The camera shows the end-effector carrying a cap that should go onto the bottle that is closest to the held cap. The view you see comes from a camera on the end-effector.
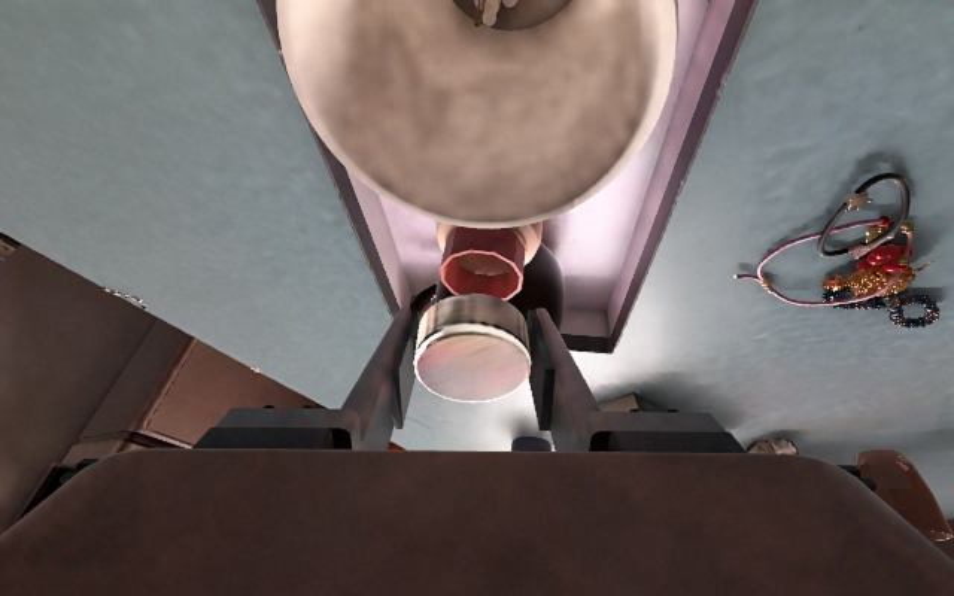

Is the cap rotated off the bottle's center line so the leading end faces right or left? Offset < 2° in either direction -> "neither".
left

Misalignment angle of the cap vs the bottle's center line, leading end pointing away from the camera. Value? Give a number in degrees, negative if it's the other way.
+11

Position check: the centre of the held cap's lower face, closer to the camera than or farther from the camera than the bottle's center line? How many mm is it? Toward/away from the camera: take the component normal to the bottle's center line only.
0.5 mm closer

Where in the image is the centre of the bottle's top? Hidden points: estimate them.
[480, 278]

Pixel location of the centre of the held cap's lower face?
[473, 331]

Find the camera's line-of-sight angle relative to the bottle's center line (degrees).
52

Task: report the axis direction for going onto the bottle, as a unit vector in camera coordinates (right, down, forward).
[0.13, -0.80, 0.58]

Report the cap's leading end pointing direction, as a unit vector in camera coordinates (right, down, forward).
[0.01, -0.69, 0.73]

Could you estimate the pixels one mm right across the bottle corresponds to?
2.4

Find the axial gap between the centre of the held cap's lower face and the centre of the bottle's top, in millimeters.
26.0

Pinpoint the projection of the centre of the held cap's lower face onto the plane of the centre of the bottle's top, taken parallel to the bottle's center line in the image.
[481, 278]
